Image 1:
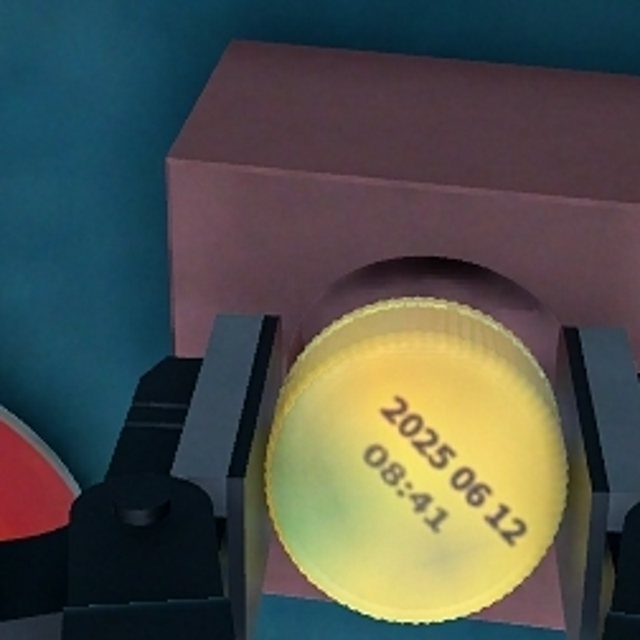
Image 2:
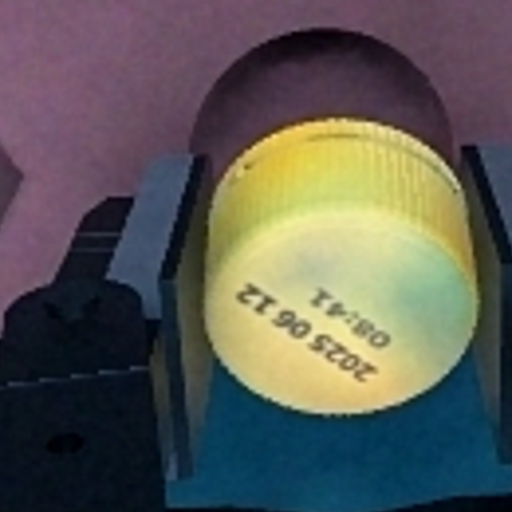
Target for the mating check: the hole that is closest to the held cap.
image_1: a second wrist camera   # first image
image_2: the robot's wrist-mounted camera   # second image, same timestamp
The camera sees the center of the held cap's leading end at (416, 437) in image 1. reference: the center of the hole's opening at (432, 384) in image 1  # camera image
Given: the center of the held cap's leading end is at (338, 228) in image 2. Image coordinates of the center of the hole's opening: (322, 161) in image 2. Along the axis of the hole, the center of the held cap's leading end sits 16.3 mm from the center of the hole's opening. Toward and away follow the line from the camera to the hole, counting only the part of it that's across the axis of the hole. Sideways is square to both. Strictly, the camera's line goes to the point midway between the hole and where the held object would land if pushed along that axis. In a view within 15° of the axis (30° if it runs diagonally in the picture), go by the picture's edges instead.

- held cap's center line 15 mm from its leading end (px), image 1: (416, 478)
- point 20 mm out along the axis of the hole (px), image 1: (410, 489)
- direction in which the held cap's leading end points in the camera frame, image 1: [0.02, -0.18, 0.98]
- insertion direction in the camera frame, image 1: [0.14, -0.50, 0.85]
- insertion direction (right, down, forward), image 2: [-0.14, -0.25, 0.96]
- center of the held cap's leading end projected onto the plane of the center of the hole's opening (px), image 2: (323, 193)
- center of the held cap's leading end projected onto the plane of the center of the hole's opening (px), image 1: (434, 354)

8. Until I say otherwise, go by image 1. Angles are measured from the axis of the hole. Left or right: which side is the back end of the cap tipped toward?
Right

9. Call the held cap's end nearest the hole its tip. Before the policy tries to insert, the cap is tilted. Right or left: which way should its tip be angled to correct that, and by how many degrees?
Right, 3 degrees

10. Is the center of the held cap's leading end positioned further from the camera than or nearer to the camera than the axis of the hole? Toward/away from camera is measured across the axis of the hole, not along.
nearer

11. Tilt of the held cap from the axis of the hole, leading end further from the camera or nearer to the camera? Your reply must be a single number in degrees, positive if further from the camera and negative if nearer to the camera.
21

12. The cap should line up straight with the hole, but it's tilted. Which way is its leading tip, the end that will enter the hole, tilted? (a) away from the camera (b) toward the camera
a
